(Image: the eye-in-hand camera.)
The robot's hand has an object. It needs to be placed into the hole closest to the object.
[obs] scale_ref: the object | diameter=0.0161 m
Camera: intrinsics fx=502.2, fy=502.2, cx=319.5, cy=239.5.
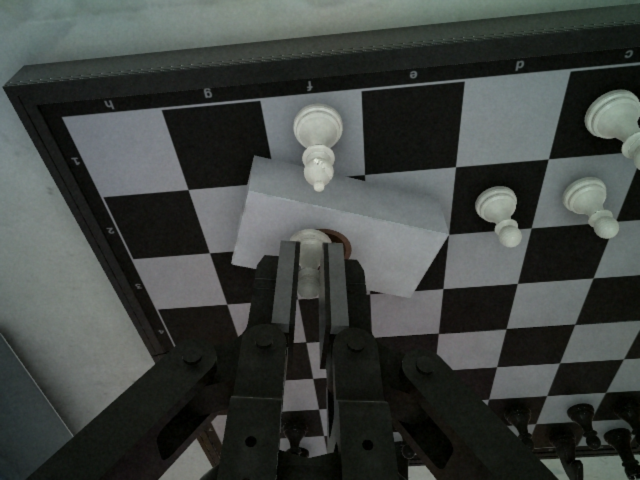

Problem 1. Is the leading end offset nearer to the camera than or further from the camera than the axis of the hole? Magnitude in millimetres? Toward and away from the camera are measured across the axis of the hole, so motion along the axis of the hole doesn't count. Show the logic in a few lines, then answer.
Leading end at (310, 244), hole at (322, 250)
Gap along the axis ≈ 2.5 mm
Pushed straight in, it lands at (310, 239)
Its miss has a component of 10.9 px nearer to the camera
Scale that way ≈ 1.92 px/mm
Offset = 10.9 / 1.92 = 5.7 mm
So: Nearer, 5.7 mm

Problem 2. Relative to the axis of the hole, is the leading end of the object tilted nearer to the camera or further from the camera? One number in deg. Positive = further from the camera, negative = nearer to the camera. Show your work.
Leading end at (310, 244)
20 mm back along its center line: (308, 283)
If it were straight, that would be at (310, 283)
The difference has a component of 0.4 px nearer to the camera
At about 1.98 px/mm, that's 0.4 / 1.98 = 0.2 mm
Its back end leans asin(0.2 / 20) = 1° that way, so its leading end points further from the camera
So: 1

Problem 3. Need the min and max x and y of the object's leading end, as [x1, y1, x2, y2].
[288, 227, 332, 259]

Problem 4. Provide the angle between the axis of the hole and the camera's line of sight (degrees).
44 degrees

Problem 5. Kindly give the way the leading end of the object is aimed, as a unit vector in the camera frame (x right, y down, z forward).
[0.01, -0.67, 0.75]
